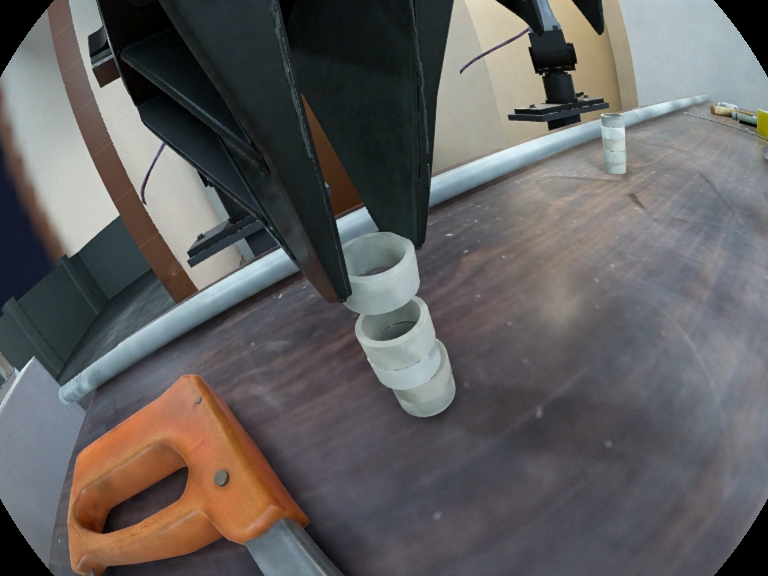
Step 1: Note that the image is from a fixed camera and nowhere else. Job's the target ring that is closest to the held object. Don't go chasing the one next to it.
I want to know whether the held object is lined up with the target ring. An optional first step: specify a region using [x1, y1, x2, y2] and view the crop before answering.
[280, 230, 460, 410]
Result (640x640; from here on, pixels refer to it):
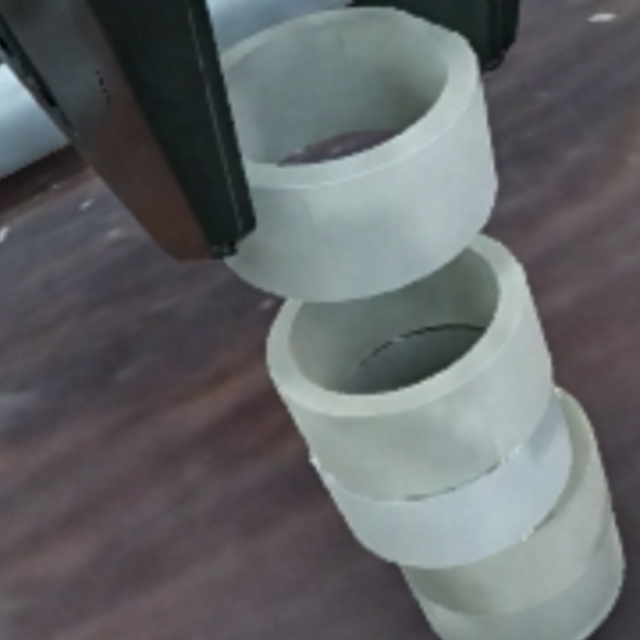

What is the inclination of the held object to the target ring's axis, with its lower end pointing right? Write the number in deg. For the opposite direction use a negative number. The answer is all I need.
-6.2

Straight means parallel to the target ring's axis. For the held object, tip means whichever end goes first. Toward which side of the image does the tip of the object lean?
Left

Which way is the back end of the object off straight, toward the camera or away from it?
Toward the camera, by 7.0°.

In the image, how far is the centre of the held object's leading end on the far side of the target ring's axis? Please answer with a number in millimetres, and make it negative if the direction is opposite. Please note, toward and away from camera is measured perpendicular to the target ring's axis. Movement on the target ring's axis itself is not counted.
2

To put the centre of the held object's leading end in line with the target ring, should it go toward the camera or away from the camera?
toward
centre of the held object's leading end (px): (354, 200)
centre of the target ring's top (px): (392, 312)
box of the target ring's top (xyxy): [264, 224, 523, 413]
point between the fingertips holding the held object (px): (401, 136)
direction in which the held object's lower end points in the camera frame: [0.19, 0.75, 0.63]
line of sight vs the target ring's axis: 51.5 deg
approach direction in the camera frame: [0.32, 0.78, 0.54]
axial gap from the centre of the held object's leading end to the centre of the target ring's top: 9 mm
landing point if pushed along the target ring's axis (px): (393, 293)
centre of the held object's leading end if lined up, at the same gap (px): (352, 217)
